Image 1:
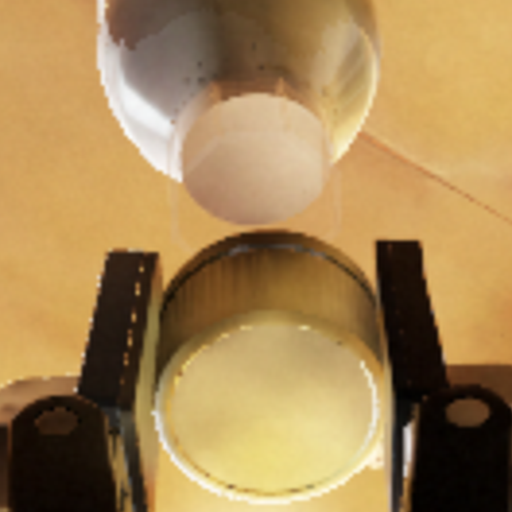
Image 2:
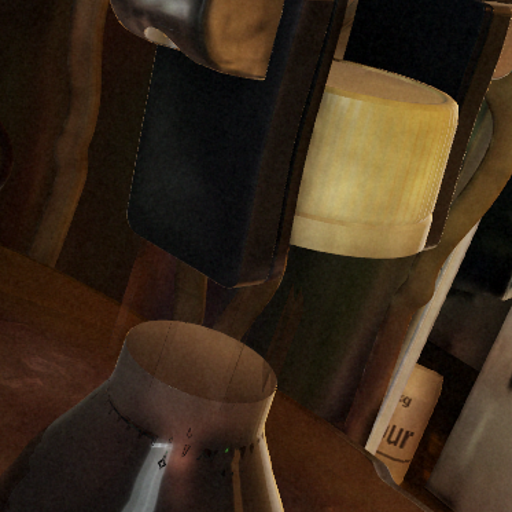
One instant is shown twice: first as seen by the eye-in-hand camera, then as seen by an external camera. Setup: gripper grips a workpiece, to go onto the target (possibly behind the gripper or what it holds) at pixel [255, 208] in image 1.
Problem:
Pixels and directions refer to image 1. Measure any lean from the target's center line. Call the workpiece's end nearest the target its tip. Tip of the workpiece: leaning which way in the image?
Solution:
Right

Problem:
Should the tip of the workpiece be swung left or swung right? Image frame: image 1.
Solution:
It should be swung left.

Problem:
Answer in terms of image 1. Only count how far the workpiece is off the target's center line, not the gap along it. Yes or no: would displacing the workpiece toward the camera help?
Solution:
Yes

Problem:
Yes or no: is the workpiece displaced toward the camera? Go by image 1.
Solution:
No

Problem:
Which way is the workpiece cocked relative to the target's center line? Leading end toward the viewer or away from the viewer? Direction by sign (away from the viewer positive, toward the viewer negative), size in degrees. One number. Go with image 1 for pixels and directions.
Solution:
7.0

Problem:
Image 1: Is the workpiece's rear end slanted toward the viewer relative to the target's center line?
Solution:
Yes
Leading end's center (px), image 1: (269, 331)
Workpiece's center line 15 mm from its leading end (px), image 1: (271, 389)
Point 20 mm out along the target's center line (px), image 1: (265, 287)
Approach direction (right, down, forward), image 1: [-0.07, -0.46, 0.88]
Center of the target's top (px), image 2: (222, 271)
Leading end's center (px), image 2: (311, 214)
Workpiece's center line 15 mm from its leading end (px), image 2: (335, 110)
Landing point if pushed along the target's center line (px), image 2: (275, 308)
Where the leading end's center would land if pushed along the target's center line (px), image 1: (261, 269)
